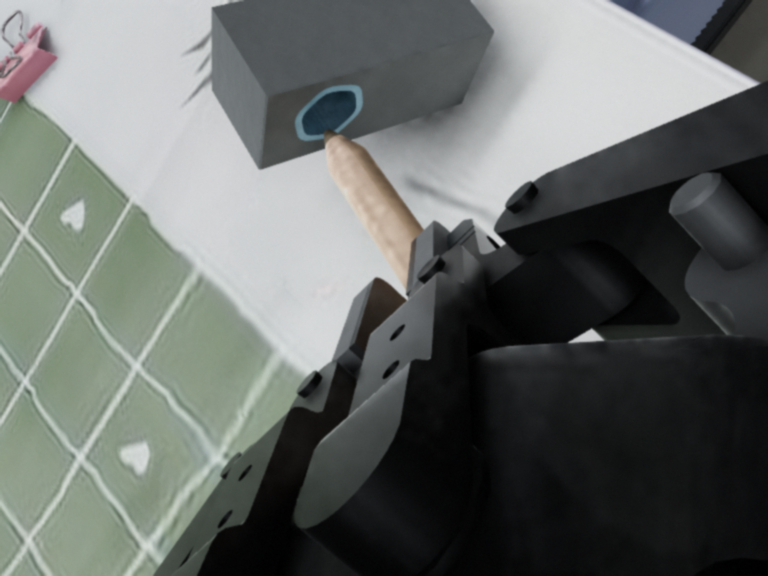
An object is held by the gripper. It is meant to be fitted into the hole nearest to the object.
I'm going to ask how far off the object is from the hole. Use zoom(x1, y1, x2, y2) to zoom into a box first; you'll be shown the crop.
zoom(210, 50, 430, 270)
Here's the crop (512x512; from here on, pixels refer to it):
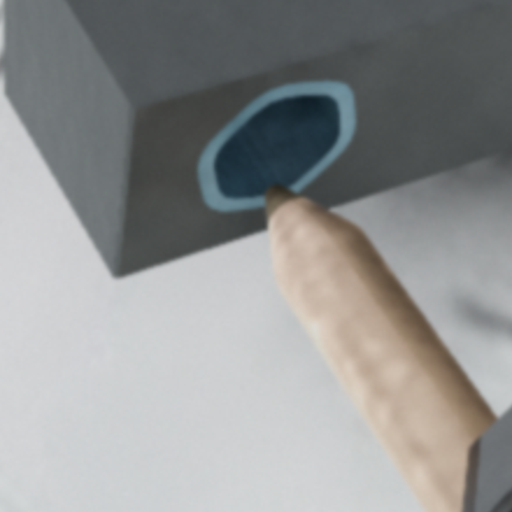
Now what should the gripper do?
Tilt the object's tail end 13° farther from the camera, pivoting on its leading end. Move the object 3.3 mm right and 2.5 mm closer to the camera. Then push it straight in.
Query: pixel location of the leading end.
[274, 193]
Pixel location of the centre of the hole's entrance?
[278, 148]
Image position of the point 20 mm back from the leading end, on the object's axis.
[349, 302]
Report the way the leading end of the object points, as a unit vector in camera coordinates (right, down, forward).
[-0.46, -0.73, 0.51]
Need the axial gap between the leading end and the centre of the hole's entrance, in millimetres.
3.2
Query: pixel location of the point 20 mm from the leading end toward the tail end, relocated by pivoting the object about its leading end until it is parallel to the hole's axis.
[358, 323]
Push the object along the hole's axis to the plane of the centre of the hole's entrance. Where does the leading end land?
[261, 173]
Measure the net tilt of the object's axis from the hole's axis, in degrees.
13
